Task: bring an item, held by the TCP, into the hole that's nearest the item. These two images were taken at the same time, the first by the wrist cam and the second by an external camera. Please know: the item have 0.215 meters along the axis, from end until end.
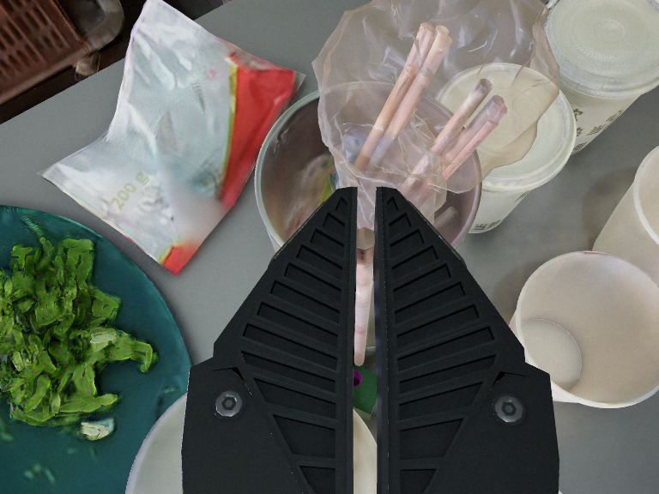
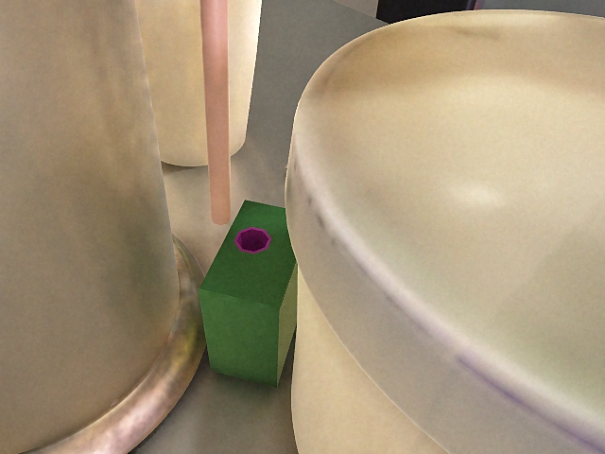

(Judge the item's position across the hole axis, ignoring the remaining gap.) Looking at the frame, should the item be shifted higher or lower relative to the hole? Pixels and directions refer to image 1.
Lower

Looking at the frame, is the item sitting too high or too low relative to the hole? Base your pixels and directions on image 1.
Too high

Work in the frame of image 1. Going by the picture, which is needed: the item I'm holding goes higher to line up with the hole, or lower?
lower

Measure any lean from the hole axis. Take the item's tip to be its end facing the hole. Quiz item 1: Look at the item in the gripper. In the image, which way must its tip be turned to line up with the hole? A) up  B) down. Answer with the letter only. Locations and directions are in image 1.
B

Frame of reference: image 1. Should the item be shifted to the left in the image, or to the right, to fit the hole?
It should be shifted to the left.

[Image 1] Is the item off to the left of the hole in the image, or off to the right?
It's off to the right.
